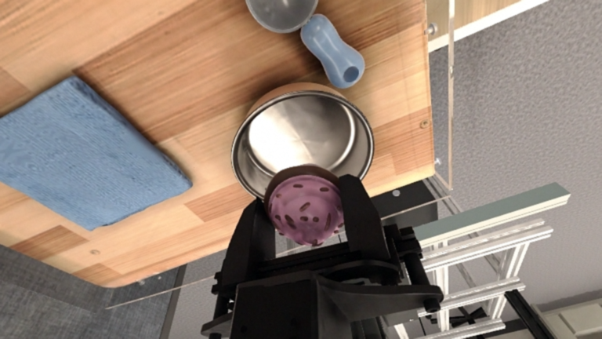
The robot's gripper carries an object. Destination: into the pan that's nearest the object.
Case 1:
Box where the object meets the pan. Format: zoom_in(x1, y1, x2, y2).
zoom_in(170, 40, 440, 310)
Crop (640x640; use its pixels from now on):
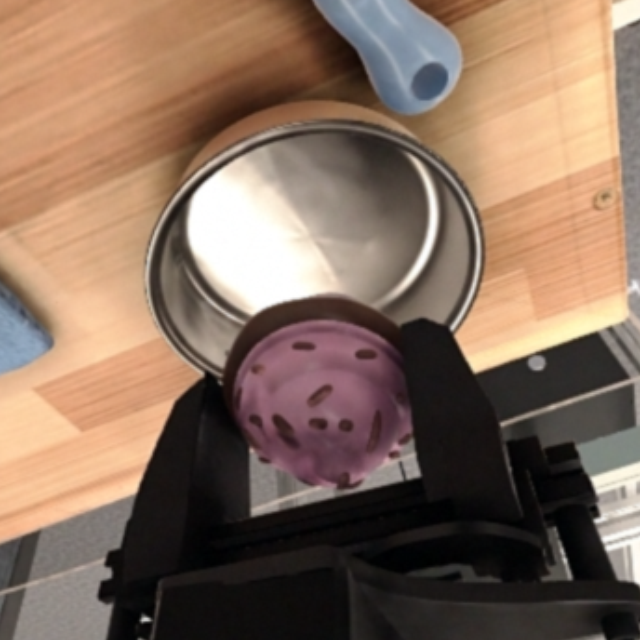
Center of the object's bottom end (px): (331, 337)
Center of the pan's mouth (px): (322, 285)
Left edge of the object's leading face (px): (279, 343)
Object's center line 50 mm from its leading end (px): (318, 453)
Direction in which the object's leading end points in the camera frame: [0.09, -0.45, 0.89]
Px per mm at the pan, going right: 3.4
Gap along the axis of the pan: 10.0 mm
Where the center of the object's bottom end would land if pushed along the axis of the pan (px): (326, 315)

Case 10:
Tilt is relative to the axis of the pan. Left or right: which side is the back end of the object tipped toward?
Left

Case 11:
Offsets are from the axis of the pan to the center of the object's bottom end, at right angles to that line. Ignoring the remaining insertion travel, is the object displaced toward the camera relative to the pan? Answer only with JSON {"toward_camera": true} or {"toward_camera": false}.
{"toward_camera": false}

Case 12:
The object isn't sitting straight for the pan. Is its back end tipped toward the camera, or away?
Toward
